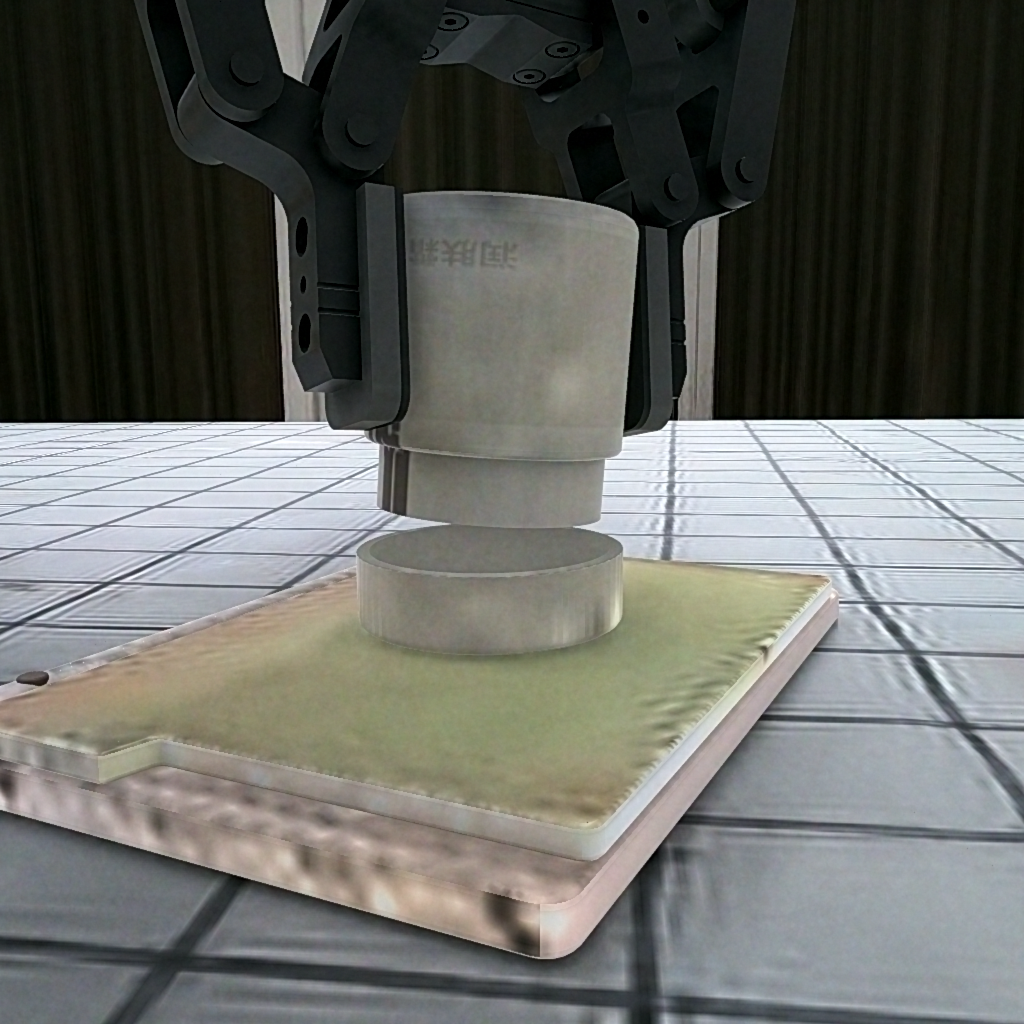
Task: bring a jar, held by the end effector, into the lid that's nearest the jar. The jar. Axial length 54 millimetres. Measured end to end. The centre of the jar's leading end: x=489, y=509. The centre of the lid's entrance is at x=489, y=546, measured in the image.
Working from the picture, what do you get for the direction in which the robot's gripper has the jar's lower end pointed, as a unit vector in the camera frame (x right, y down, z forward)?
[-0.06, 0.99, 0.14]
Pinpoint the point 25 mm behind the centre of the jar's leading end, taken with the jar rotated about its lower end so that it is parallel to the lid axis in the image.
x=486, y=374
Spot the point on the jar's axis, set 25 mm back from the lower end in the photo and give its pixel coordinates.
x=497, y=374
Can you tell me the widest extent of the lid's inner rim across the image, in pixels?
242
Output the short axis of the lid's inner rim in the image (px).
50
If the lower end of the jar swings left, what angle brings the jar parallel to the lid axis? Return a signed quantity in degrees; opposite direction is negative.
-4
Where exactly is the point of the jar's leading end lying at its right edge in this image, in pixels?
x=600, y=516
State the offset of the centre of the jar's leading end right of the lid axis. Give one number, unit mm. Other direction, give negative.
0.0
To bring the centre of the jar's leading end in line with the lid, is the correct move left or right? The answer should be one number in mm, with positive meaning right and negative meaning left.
0.0
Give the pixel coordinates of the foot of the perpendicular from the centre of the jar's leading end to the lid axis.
x=489, y=520
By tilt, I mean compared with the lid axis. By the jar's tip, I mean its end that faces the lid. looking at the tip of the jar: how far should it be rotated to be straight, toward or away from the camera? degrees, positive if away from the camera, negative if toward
+2°
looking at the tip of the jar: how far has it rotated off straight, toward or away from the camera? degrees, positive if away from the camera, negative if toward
-2°
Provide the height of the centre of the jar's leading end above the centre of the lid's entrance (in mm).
4.6
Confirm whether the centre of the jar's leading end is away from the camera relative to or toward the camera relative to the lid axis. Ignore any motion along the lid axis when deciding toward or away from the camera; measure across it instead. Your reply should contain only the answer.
away
